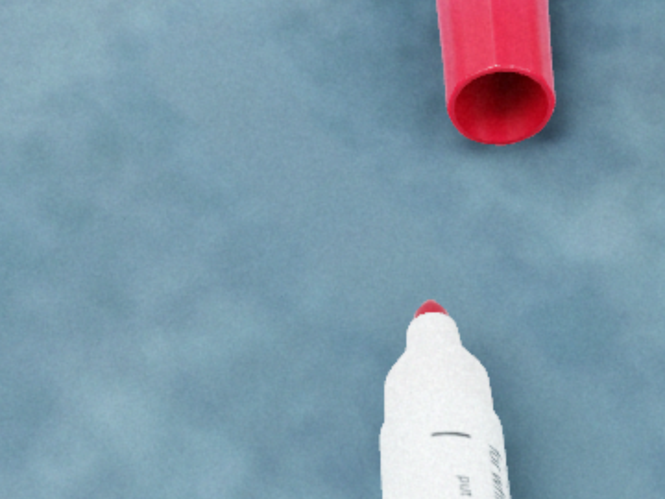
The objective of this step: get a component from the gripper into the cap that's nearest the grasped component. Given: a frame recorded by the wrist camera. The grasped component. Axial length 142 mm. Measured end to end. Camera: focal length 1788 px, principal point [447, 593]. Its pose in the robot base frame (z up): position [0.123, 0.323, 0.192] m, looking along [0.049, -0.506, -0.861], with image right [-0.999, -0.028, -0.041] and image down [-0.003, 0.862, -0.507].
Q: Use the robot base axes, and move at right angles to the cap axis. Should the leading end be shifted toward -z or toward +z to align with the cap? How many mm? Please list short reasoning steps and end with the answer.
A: Move to the right ≈ 11.4 mm, along [-1.00, -0.07, 0.02]
Move further from the camera ≈ 4.7 mm, along [-0.02, 0.00, -1.00]
z: 11.4 × 0.02 + 4.7 × -1.0 = -4.5 mm
So: -z, 4.5 mm
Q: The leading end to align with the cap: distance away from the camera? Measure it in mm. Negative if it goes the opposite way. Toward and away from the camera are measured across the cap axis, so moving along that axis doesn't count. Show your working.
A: Leading end at [430, 304], cap at [501, 107]
Gap along the axis ≈ 38.6 mm
Pushed straight in, it lands at [418, 88]
Its miss has a component of 24.8 px nearer to the camera
Scale that way ≈ 5.31 px/mm
Offset = 24.8 / 5.31 = 4.7 mm
So: 4.7
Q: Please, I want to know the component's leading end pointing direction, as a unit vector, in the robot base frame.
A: [0.09, -0.97, -0.24]
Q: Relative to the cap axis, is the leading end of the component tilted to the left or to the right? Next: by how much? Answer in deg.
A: Left, 1°
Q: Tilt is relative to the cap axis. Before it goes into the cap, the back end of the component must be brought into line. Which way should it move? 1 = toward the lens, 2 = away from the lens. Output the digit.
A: 2
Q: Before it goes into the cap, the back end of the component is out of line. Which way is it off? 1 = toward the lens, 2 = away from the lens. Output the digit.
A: 1
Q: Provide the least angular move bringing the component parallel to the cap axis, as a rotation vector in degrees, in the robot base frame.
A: [-14, -1, -1]
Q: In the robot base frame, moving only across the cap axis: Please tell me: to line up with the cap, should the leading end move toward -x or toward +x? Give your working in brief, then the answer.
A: Move to the right ≈ 11.4 mm, along [-1.00, -0.07, 0.02]
Move further from the camera ≈ 4.7 mm, along [-0.02, 0.00, -1.00]
x: 11.4 × -1.0 + 4.7 × -0.02 = -11.5 mm
So: -x
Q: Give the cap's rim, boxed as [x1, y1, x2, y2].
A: [454, 71, 548, 141]
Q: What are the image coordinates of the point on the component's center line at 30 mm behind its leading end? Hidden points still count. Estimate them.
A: [442, 458]
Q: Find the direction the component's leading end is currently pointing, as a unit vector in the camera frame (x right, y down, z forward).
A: [-0.06, -0.71, 0.70]
